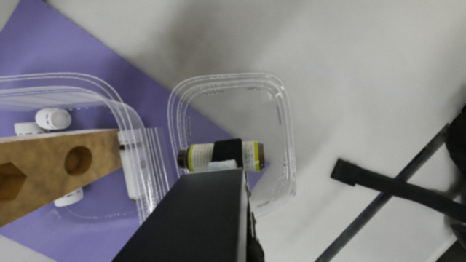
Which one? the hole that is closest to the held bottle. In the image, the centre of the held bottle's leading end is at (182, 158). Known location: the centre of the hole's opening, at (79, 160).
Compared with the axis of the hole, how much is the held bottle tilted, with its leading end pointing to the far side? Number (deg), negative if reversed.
16

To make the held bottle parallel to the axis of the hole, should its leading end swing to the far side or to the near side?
Near side

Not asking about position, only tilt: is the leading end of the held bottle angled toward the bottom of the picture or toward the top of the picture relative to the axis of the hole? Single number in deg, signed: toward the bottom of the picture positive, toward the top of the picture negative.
1
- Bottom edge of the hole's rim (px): (76, 176)
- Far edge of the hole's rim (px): (92, 160)
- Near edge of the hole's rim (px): (64, 160)
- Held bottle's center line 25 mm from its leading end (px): (210, 157)
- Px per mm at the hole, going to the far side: 1.1
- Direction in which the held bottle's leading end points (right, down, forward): [-0.98, 0.07, 0.18]
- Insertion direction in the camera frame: [-1.00, 0.00, -0.09]
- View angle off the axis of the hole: 50°
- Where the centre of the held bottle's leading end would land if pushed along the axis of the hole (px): (79, 160)
